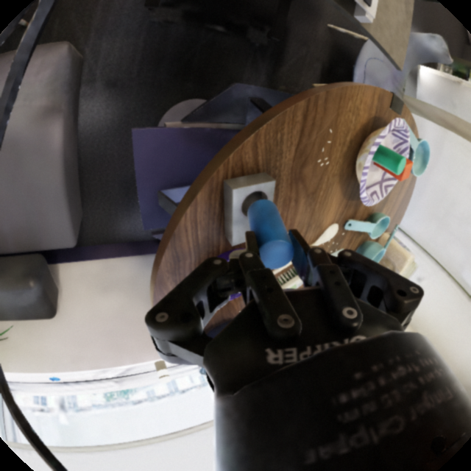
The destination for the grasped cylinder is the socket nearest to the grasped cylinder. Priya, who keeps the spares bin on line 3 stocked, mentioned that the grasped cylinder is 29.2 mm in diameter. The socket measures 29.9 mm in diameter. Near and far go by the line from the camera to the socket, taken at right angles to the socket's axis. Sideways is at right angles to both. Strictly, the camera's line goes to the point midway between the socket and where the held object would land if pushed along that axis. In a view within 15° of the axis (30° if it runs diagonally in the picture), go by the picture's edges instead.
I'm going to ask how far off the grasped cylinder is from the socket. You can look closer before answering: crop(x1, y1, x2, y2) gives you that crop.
crop(210, 160, 340, 290)
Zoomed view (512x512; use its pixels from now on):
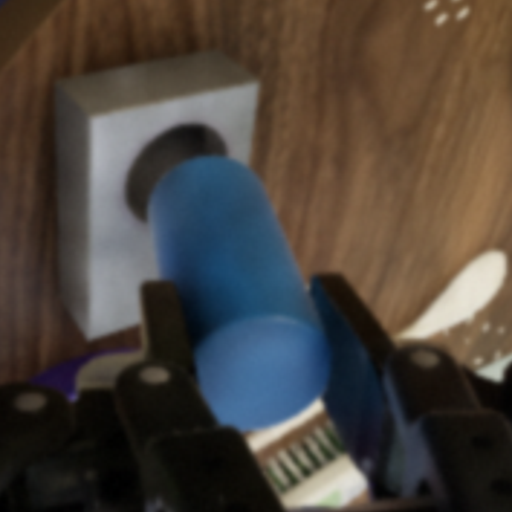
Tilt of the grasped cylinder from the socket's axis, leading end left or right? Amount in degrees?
Right, 14°
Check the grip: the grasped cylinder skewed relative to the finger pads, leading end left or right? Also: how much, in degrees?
Left, 2°
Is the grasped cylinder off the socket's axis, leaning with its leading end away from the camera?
Yes
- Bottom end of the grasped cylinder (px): (207, 207)
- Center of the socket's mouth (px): (177, 175)
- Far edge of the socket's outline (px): (205, 204)
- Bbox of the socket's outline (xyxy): [124, 123, 227, 225]
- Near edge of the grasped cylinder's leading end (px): (172, 165)
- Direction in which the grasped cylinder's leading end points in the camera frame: [-0.06, -0.61, 0.79]
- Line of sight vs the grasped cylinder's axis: 33°
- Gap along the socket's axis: 14.5 mm
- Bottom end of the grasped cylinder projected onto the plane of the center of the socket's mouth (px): (177, 177)
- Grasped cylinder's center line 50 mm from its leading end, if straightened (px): (334, 340)
